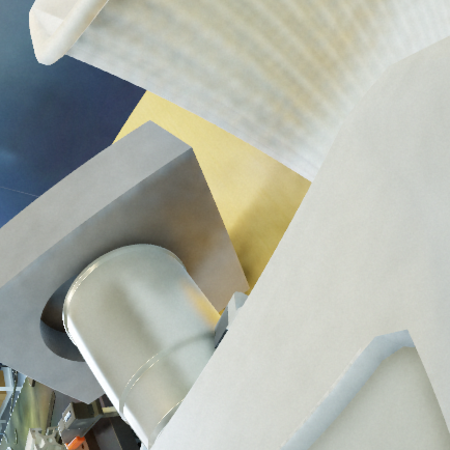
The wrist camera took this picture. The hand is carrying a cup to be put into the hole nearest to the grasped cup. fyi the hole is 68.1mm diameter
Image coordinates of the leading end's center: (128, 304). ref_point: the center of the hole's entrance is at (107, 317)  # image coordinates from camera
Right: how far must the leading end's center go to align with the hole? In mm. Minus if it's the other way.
-11.8

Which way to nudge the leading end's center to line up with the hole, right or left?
Left

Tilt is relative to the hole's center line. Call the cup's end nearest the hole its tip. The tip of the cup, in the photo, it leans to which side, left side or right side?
left

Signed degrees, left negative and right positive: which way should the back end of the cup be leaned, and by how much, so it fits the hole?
-3°

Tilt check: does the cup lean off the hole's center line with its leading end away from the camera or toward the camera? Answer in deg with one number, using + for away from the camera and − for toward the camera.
5

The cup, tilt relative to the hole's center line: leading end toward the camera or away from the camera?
Away

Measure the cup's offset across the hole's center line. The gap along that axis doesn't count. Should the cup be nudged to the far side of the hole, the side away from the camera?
Yes

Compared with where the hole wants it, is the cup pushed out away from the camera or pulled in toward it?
Pulled in

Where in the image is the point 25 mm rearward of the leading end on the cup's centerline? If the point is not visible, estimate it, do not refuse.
(151, 338)

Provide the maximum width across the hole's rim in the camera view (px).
137

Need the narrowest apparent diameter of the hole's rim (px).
91

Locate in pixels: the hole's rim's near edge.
(82, 271)

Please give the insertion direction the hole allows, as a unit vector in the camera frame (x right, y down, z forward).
[-0.50, -0.56, 0.66]

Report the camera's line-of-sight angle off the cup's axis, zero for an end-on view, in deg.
44

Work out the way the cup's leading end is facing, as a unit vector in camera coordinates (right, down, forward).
[-0.53, -0.47, 0.71]

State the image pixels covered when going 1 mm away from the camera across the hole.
1.3

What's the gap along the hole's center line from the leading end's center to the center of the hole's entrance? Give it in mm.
3.9 mm

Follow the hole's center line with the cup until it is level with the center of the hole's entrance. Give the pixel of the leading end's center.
(125, 298)
